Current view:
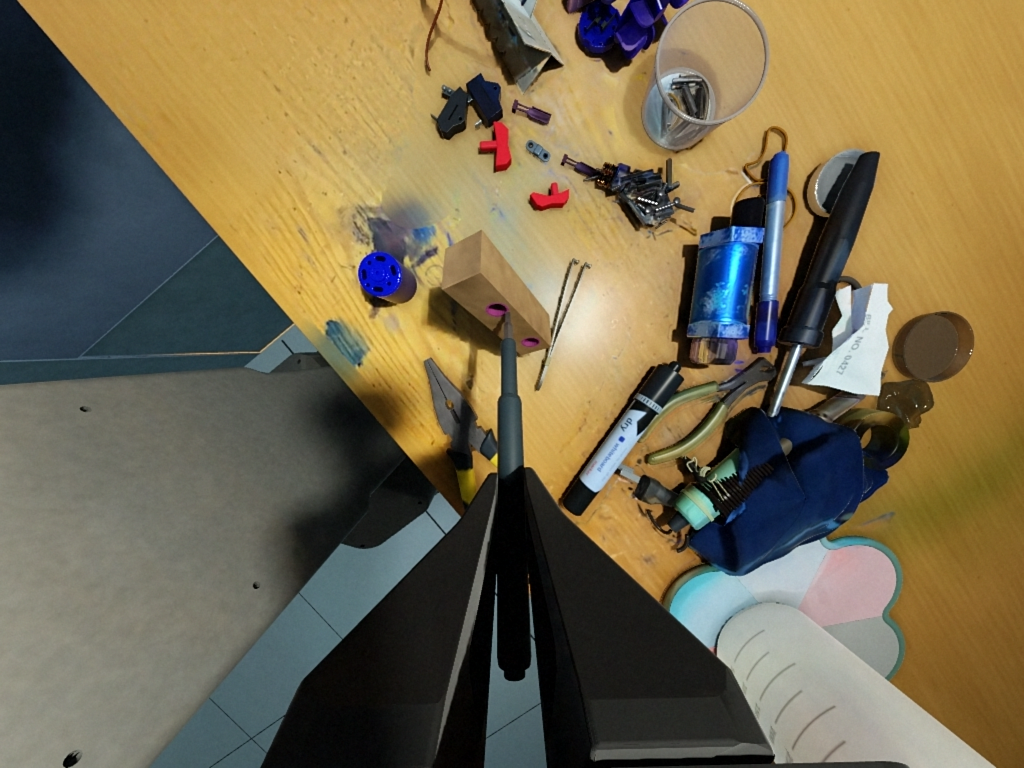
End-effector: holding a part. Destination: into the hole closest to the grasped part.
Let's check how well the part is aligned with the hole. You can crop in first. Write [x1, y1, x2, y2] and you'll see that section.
[460, 260, 560, 360]
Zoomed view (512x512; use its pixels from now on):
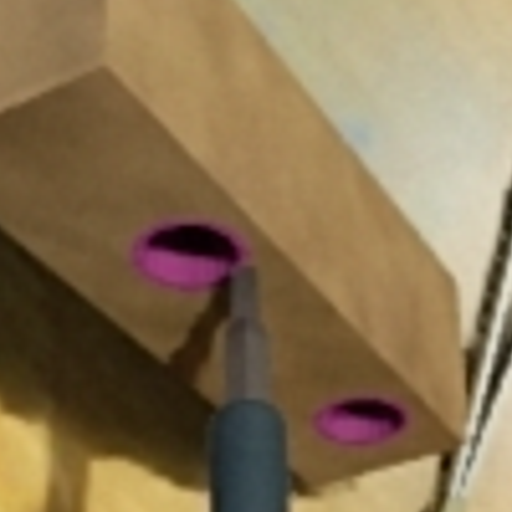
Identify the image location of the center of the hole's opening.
(189, 255)
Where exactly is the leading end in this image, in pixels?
(245, 267)
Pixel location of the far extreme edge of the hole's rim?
(190, 284)
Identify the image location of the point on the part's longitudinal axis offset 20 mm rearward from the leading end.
(248, 442)
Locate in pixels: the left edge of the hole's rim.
(140, 255)
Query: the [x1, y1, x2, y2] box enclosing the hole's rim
[140, 225, 239, 284]
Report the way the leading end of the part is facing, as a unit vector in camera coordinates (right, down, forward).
[-0.02, -0.90, 0.44]
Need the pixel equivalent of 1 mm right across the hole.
10.4
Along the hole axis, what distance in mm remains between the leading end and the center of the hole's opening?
1.3 mm
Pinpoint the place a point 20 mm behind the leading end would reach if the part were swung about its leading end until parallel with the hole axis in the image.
(246, 450)
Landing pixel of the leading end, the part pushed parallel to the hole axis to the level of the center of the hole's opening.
(244, 256)
